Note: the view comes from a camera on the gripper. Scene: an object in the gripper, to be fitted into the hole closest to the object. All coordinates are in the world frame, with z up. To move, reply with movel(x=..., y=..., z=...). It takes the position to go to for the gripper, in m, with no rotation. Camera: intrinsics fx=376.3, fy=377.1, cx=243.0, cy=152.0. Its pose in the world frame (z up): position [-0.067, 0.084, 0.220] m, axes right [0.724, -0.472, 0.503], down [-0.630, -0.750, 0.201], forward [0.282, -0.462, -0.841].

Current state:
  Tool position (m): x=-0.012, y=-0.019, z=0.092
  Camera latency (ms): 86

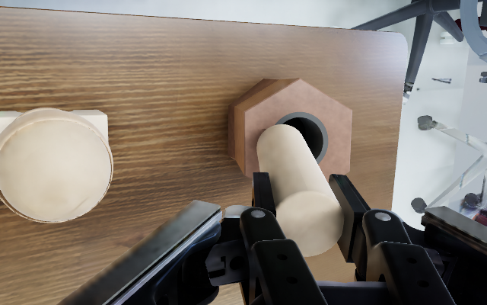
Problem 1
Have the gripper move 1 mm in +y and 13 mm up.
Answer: movel(x=-0.012, y=-0.018, z=0.105)
